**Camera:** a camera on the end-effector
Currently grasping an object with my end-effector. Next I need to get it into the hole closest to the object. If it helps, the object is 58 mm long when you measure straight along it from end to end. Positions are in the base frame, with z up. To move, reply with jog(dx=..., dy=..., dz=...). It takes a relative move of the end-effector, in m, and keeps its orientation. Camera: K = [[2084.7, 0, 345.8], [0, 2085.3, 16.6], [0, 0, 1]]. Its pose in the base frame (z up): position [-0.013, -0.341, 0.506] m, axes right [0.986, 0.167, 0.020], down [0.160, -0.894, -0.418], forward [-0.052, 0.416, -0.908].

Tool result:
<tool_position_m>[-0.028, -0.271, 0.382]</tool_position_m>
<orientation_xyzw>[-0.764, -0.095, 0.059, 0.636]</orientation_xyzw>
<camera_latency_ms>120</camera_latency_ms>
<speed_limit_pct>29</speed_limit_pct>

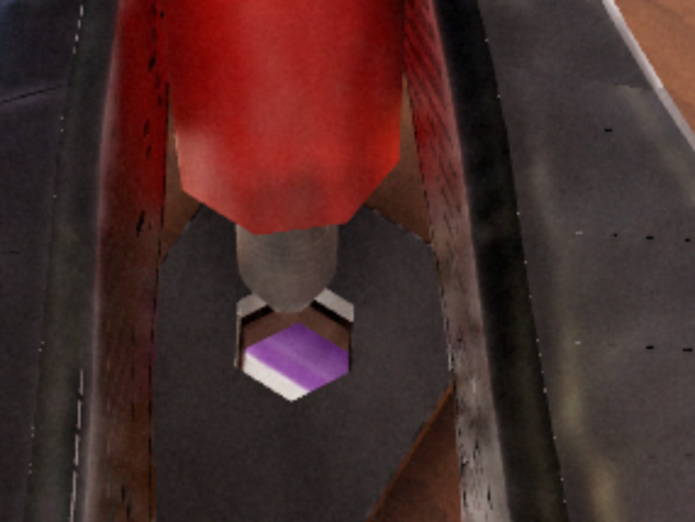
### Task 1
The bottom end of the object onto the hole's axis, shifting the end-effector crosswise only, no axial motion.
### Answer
jog(dx=0.001, dy=-0.003, dz=0.000)
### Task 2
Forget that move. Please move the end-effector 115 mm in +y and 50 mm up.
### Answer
jog(dx=0.000, dy=0.115, dz=0.050)
